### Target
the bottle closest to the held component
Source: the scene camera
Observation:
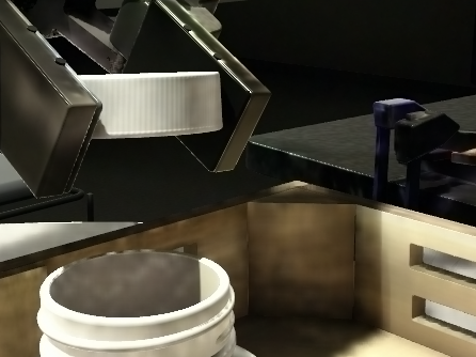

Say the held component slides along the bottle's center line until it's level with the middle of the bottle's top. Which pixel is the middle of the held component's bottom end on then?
x=129, y=234

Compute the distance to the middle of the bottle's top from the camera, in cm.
17.5 cm

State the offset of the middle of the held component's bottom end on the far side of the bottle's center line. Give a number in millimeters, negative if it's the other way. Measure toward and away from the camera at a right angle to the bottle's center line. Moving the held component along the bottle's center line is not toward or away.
26.8

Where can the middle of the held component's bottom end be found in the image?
x=124, y=131

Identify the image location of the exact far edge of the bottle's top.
x=133, y=248

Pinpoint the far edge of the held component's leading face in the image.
x=124, y=125

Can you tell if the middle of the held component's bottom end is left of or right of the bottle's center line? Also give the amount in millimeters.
left, 0.6 mm

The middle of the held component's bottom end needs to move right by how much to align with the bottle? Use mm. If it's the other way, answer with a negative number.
0.6

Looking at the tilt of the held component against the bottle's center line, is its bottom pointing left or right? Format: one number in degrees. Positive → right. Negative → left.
-1

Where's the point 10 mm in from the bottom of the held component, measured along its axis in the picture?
x=122, y=81

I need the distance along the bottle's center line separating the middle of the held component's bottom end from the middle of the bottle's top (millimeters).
22.2 mm

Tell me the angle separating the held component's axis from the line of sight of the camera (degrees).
86°

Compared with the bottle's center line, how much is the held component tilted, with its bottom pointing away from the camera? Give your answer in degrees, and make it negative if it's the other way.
-9

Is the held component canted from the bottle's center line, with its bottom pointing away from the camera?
no

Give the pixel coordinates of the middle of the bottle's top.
x=134, y=281

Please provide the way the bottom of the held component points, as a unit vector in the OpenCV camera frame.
[0.03, 0.99, 0.12]

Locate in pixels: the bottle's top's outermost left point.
x=38, y=286

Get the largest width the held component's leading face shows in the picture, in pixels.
197 px

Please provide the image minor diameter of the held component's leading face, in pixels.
13 px

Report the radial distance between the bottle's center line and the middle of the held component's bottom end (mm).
26.8 mm

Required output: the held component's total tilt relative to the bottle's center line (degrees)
9°
